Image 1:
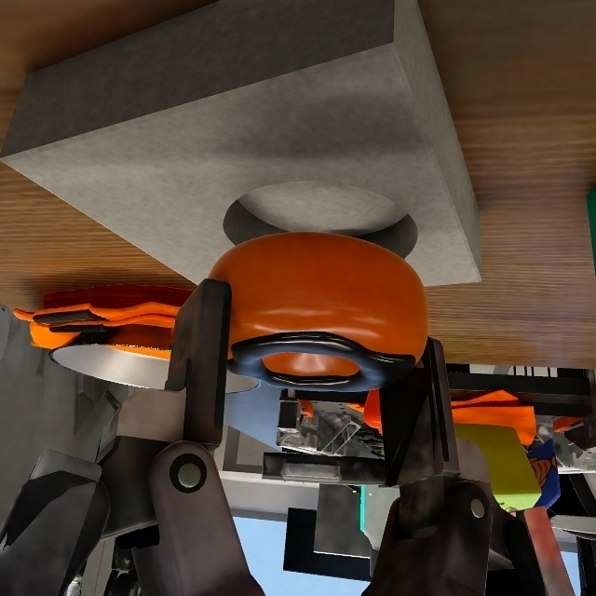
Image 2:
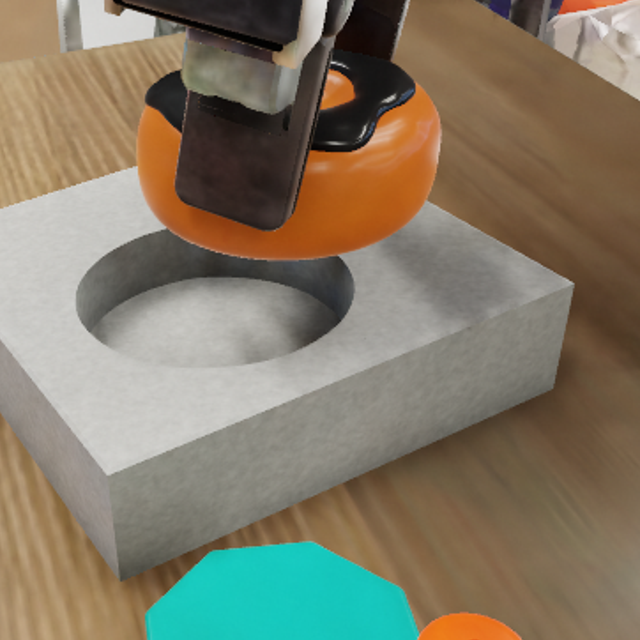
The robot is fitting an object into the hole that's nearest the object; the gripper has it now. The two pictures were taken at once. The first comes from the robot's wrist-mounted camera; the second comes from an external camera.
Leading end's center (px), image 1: (316, 277)
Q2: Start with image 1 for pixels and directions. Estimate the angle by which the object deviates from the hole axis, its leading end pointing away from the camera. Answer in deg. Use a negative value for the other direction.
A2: 2
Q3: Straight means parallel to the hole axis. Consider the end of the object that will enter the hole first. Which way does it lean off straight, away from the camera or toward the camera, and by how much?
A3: Away from the camera, 2°
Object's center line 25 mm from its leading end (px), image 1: (310, 365)
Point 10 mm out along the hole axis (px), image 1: (317, 265)
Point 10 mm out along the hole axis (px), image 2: (211, 250)
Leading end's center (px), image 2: (282, 200)
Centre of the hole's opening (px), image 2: (212, 288)
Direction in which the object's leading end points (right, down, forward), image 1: [0.08, -0.92, 0.38]
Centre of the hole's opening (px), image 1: (320, 237)
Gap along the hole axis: 20.7 mm
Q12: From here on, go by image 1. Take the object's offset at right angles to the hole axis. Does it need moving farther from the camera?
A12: Yes.
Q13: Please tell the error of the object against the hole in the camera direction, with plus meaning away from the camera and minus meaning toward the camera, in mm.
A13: -15.6 mm
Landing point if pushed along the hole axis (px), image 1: (322, 212)
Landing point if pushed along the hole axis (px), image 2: (281, 281)
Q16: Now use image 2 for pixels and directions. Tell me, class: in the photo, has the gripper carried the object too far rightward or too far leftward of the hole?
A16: It has carried it too far rightward.
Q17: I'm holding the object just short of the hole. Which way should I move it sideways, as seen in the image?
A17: Left.
